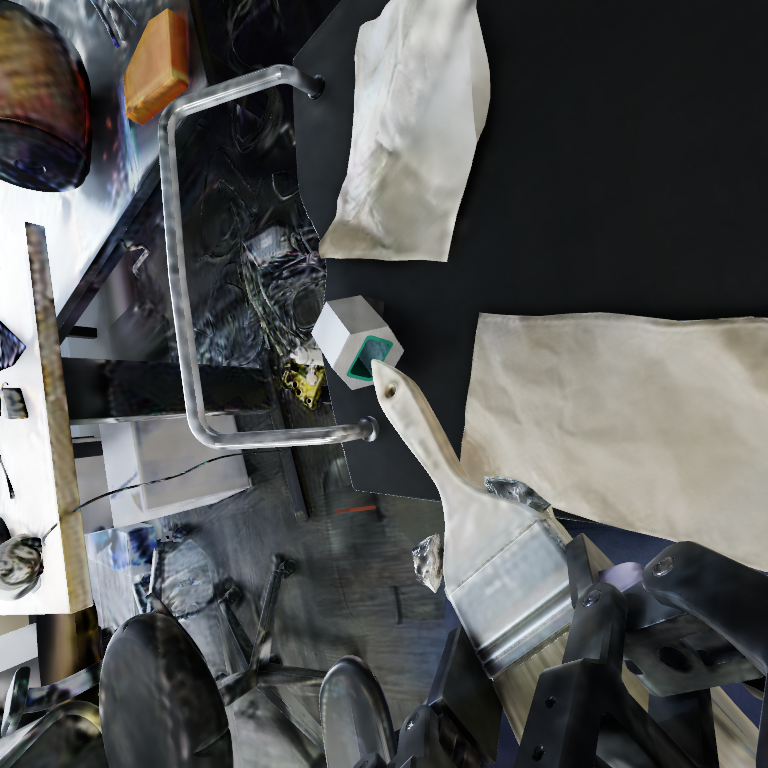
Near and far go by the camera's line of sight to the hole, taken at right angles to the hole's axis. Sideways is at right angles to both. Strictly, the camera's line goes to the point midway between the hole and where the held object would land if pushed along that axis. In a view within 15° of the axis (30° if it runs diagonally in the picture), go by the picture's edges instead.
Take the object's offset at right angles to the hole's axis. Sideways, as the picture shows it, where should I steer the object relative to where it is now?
Further left
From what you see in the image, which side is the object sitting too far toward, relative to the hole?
The right
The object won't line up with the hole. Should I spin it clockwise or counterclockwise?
Spin it 10° counterclockwise.
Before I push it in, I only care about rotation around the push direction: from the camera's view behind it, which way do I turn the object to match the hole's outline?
Counterclockwise
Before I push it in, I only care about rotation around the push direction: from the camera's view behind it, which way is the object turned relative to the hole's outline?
Clockwise
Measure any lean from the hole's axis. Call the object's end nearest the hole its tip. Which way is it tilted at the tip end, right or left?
right
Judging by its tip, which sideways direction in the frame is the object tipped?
Right
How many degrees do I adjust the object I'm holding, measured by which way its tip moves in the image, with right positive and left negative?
-3°
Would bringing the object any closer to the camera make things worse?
Yes
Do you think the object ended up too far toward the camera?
Yes
